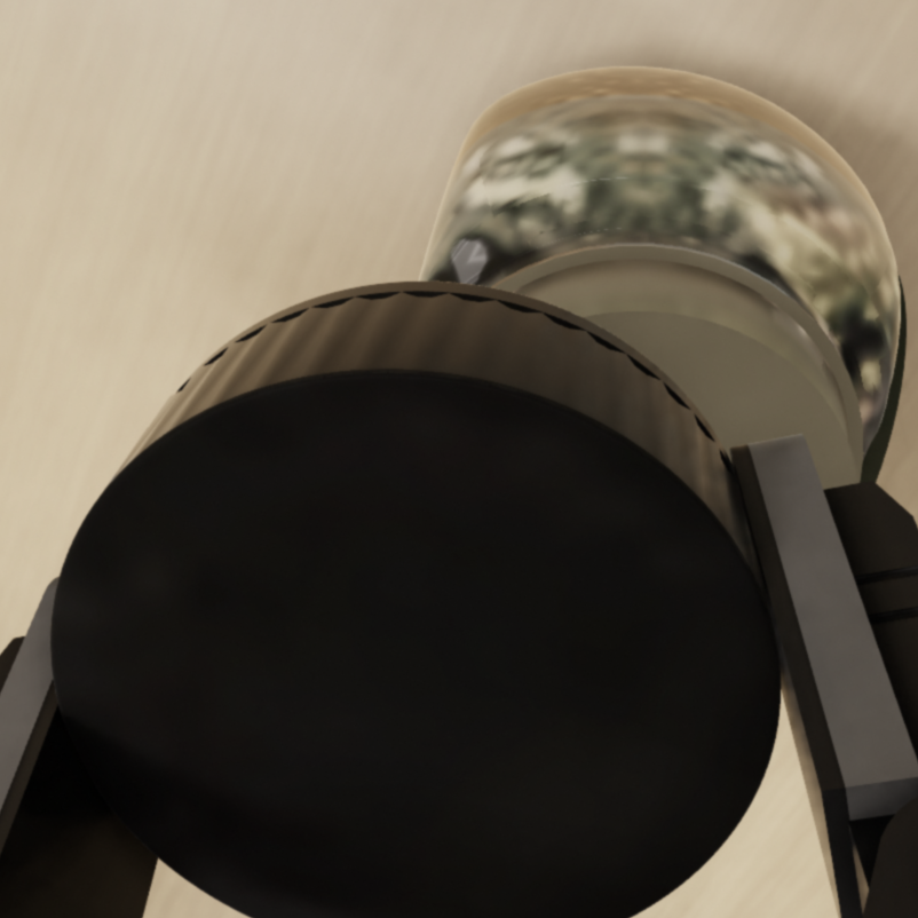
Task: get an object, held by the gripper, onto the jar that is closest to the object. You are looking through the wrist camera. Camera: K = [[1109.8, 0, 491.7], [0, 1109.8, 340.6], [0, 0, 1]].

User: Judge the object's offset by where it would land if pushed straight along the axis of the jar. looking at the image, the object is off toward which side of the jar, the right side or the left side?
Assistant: the left side
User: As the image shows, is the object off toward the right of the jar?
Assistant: No
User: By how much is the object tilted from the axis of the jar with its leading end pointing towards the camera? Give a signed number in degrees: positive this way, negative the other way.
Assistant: -0.2
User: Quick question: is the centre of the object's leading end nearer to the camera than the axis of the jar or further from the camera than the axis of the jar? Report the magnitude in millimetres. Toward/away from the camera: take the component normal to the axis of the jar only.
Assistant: Nearer, 8.1 mm
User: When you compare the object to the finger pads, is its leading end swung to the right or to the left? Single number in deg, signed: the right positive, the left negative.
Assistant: 0.0
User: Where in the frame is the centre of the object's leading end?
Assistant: (437, 573)
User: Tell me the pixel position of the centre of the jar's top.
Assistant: (632, 516)
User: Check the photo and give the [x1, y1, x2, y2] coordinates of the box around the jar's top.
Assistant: [413, 310, 857, 692]
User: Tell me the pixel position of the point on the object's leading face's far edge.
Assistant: (439, 809)
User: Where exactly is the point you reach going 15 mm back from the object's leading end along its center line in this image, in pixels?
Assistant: (418, 671)
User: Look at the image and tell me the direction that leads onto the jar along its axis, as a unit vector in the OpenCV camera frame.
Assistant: [0.06, -0.39, 0.92]
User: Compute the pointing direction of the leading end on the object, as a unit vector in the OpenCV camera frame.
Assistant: [0.06, -0.39, 0.92]
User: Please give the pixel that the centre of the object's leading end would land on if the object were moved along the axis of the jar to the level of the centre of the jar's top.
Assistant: (459, 451)
